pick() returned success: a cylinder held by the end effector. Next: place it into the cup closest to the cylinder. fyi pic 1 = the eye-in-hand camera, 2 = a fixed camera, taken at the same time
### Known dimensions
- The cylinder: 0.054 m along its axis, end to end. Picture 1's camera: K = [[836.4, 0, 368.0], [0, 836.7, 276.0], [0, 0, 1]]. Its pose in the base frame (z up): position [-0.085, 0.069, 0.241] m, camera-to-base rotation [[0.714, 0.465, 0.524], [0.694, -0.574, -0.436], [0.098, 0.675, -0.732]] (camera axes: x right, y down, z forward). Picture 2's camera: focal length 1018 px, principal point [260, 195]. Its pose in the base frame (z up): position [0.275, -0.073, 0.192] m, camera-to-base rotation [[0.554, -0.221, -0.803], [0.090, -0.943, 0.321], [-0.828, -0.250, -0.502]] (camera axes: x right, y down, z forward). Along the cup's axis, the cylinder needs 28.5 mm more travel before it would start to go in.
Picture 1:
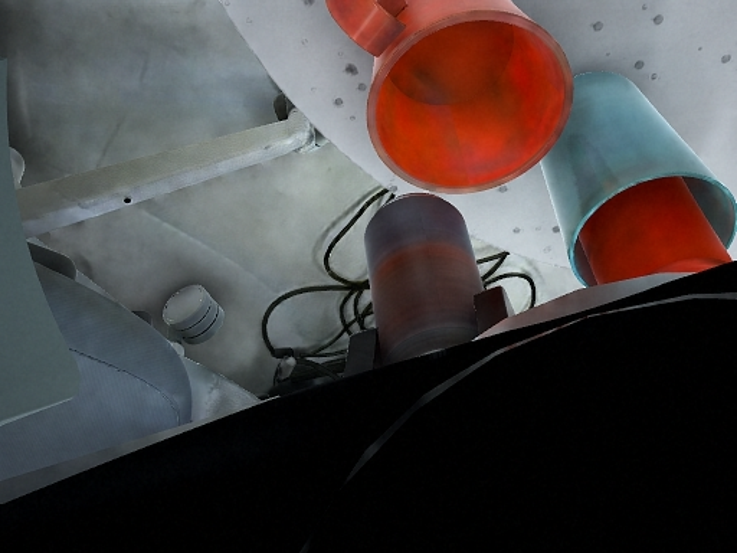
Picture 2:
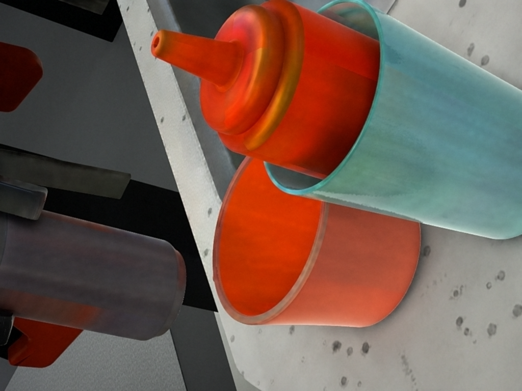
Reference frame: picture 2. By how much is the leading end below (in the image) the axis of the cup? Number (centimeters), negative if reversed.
2.5
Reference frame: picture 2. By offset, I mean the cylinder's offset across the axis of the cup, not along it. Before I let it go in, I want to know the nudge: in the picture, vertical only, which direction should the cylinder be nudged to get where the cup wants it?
Up
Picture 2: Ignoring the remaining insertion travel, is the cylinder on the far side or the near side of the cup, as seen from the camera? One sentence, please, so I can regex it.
It is on the near side.
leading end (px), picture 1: [413, 227]
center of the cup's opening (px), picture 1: [470, 111]
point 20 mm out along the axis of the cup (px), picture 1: [485, 151]
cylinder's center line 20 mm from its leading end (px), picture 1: [424, 278]
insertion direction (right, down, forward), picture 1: [-0.10, -0.67, 0.73]
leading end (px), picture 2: [164, 292]
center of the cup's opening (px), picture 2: [264, 224]
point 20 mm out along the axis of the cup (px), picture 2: [205, 207]
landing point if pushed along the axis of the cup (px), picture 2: [252, 313]
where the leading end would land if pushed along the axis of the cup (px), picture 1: [400, 166]
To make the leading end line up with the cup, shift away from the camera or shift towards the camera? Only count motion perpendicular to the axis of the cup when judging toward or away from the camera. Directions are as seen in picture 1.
towards
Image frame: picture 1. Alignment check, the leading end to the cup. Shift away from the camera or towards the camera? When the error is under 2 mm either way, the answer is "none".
towards
